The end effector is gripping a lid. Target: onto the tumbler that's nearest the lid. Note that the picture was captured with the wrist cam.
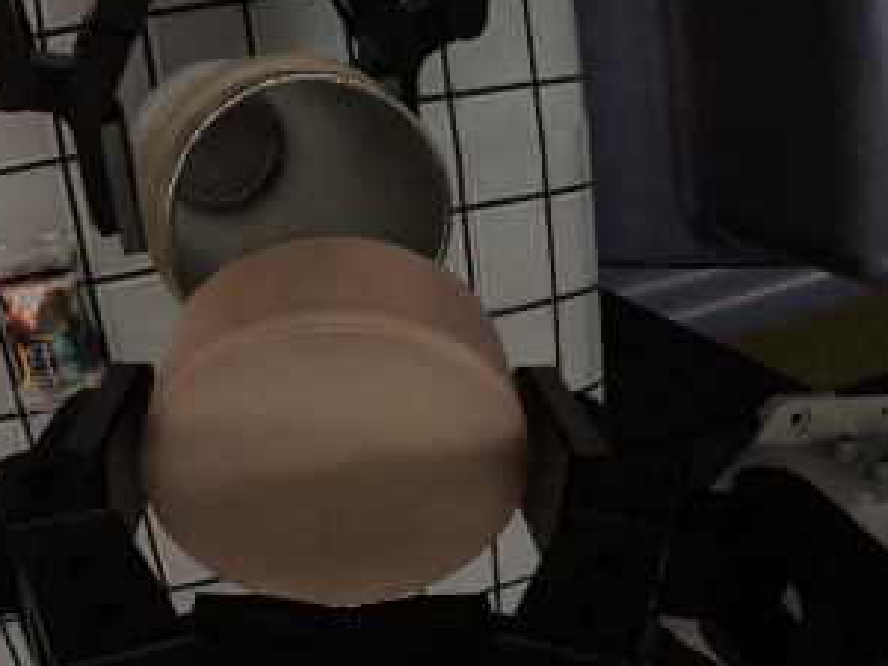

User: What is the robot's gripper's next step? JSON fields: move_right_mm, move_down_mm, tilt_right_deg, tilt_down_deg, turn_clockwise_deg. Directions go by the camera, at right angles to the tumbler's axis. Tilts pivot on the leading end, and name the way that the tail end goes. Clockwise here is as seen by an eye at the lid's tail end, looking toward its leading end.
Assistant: {"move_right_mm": -0.8, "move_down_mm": -29.3, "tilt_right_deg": 13, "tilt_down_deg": -16, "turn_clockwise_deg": 0}
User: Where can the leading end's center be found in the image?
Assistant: (333, 389)
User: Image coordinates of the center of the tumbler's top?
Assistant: (314, 221)
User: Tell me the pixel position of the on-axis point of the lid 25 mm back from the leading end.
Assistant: (335, 483)
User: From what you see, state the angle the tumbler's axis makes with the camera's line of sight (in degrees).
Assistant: 16°
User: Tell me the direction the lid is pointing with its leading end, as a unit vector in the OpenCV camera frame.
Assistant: [-0.01, -0.47, 0.89]
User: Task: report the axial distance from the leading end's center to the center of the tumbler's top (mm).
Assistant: 12 mm
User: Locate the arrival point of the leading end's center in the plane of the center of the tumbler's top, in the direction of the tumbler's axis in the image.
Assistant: (318, 368)
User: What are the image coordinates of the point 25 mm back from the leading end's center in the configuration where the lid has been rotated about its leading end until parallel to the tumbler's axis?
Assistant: (372, 445)
